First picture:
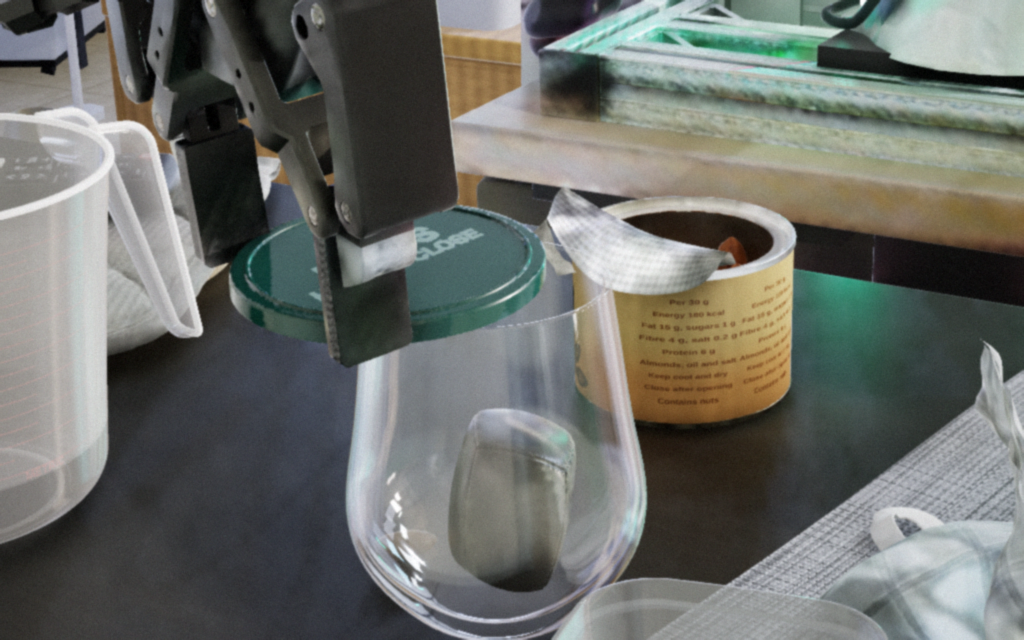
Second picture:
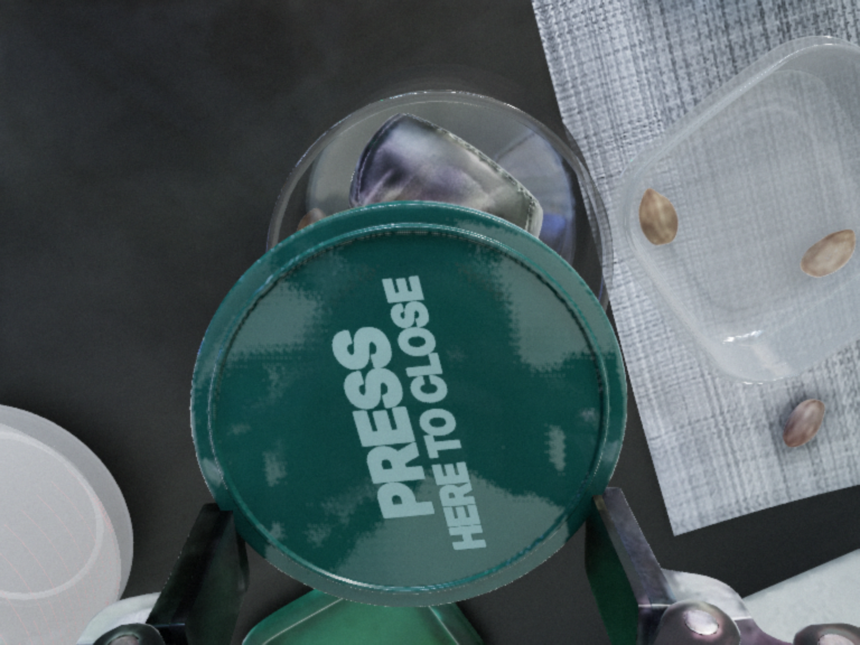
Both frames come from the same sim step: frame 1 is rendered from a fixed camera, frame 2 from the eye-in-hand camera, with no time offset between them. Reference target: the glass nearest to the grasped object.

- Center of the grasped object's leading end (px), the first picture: (388, 278)
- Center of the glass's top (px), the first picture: (487, 280)
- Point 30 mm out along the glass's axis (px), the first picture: (483, 181)
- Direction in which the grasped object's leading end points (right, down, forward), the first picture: [0.04, 0.91, 0.42]
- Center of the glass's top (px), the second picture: (438, 272)
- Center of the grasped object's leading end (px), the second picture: (410, 412)
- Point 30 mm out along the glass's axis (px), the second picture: (437, 308)
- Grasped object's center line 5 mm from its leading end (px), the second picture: (409, 422)
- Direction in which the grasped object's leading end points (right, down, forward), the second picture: [-0.02, -0.29, 0.96]
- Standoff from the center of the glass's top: 5.5 mm
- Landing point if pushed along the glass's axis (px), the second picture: (411, 402)
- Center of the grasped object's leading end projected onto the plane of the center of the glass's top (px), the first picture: (389, 296)
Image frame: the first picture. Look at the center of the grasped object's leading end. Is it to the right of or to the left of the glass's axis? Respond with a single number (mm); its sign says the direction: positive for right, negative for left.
-28.0
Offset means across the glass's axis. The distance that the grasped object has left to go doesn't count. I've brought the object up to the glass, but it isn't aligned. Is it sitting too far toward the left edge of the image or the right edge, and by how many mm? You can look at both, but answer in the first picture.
The left edge, 28.0 mm
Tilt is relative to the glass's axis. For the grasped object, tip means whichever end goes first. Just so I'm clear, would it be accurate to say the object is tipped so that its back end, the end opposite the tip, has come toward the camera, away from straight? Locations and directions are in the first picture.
Yes
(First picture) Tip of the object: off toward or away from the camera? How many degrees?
Away, 2°
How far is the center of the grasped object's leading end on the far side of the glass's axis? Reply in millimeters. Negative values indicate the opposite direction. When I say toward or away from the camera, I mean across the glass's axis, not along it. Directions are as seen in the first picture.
-8.3
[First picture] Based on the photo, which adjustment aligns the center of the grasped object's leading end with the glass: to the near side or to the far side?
Far side
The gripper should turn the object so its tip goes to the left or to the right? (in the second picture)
So the tip goes to the right.
